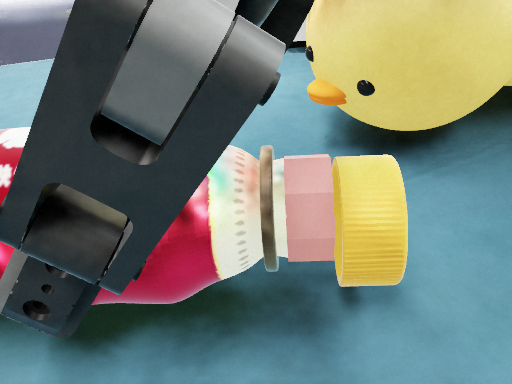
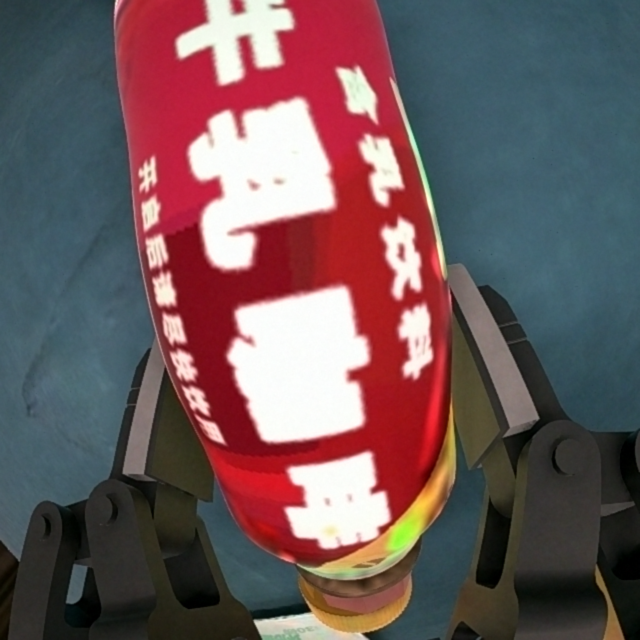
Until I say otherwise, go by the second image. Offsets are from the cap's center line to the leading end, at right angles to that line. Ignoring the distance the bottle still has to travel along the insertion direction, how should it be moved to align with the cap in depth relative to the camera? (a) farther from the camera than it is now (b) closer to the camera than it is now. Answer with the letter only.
a
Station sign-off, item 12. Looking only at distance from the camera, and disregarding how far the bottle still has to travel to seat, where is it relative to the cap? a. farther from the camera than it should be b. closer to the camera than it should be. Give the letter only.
b
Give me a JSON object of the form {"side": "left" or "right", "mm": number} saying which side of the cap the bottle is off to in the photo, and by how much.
{"side": "right", "mm": 3.0}
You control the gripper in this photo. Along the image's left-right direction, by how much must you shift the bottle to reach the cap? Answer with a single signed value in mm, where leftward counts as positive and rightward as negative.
+3.0 mm
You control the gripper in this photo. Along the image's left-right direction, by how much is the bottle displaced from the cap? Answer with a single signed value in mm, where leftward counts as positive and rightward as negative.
-3.0 mm
